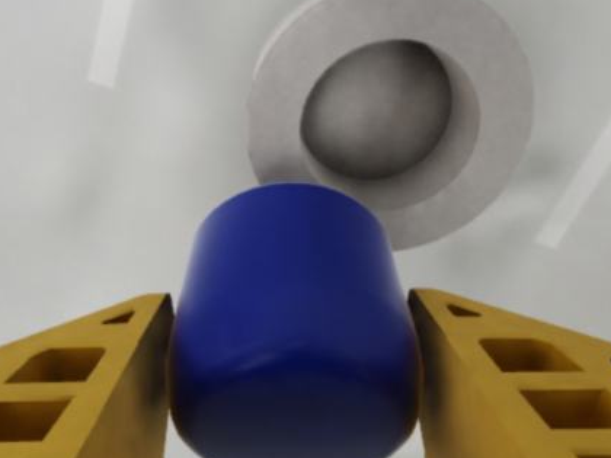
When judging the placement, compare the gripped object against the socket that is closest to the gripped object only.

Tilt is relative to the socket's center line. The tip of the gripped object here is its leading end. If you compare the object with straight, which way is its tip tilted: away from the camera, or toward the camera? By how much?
Toward the camera, 10.6 degrees
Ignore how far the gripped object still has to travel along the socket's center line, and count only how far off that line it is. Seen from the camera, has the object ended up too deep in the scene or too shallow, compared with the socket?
Too deep
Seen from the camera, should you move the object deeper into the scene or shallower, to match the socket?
Shallower
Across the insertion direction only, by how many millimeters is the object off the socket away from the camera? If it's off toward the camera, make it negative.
+13.9 mm
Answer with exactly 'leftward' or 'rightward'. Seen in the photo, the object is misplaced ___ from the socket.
leftward
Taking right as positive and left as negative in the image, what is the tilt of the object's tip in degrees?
3.7°
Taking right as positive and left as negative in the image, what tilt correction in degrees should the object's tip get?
-3.7°
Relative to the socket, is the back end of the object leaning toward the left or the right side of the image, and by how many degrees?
Toward the left side, 3.7 degrees
